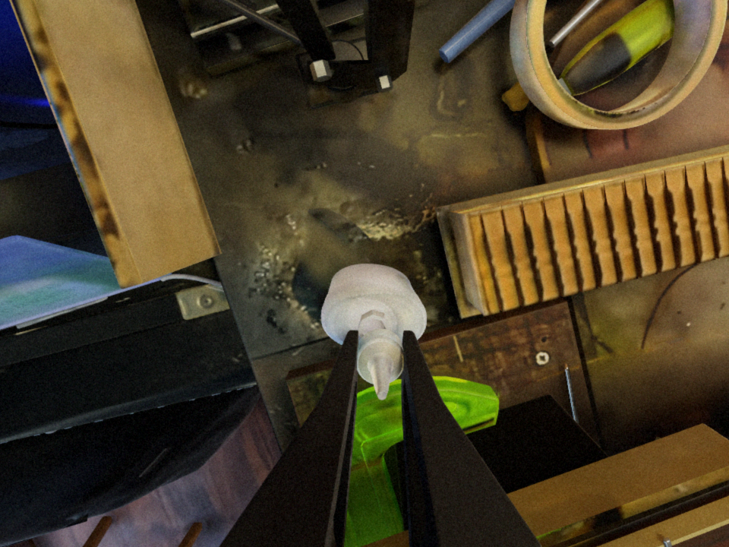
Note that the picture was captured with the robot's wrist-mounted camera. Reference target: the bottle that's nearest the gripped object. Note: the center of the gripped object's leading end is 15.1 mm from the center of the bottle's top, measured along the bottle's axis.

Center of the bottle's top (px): (374, 330)
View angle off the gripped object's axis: 19 degrees
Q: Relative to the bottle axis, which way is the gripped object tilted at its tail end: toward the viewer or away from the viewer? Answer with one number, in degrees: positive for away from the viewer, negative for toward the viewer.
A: -1
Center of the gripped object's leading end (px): (380, 351)
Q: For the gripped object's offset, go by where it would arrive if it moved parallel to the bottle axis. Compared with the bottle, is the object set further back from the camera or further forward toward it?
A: Further back
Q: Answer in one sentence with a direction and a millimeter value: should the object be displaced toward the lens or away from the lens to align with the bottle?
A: It should be displaced 3 mm toward the lens.
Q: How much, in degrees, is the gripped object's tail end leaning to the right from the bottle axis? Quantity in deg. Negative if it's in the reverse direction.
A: -1
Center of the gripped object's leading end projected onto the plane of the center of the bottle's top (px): (378, 337)
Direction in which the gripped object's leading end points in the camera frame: [-0.09, -0.12, 0.99]
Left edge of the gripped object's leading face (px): (356, 353)
